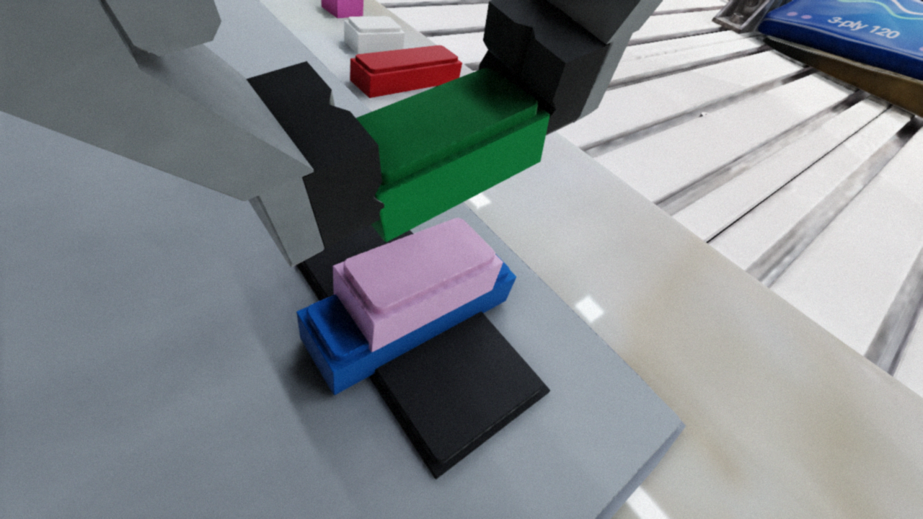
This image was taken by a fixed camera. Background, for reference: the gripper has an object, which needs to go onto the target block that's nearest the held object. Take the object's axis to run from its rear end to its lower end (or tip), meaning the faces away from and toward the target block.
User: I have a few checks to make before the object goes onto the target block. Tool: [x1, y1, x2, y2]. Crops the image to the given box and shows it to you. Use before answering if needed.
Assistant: [240, 30, 610, 400]
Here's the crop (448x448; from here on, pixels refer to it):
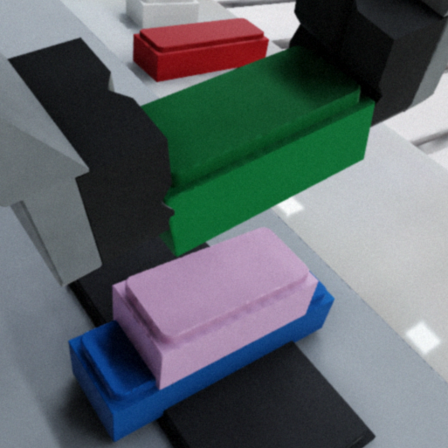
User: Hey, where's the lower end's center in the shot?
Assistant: [244, 171]
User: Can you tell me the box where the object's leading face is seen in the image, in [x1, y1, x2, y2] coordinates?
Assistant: [118, 106, 364, 257]
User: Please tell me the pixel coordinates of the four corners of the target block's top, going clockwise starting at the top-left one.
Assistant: [120, 277], [267, 223], [314, 272], [166, 341]
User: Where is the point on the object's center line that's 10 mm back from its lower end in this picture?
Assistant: [242, 112]
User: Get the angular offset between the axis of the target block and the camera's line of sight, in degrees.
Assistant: 43.3°
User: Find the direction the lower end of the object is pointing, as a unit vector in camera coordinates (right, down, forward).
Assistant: [-0.01, 0.60, 0.80]
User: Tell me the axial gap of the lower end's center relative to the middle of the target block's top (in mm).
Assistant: 19.6 mm
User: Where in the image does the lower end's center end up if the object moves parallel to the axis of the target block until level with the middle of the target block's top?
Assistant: [226, 265]
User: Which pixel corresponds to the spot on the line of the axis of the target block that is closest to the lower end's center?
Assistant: [241, 181]
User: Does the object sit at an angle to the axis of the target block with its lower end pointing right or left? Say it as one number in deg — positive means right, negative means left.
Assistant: 10.2
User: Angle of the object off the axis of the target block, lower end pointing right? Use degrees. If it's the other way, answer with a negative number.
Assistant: 10.2
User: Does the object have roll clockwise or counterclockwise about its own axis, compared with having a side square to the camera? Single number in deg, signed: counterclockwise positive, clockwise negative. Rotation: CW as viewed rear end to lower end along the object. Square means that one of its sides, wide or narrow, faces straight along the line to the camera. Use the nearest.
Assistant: 33.5
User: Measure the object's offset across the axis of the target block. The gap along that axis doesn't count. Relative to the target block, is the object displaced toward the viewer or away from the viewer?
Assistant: Away from the viewer
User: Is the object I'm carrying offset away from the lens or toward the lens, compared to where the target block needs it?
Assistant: It's offset away from the lens.
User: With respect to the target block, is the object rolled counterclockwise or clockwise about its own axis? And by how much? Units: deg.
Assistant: Clockwise, 0.8°
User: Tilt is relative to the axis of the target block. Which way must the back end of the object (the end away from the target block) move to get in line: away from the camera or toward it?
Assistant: Away from the camera
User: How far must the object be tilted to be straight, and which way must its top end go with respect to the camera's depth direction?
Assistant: 6.9 degrees, top end away from the camera
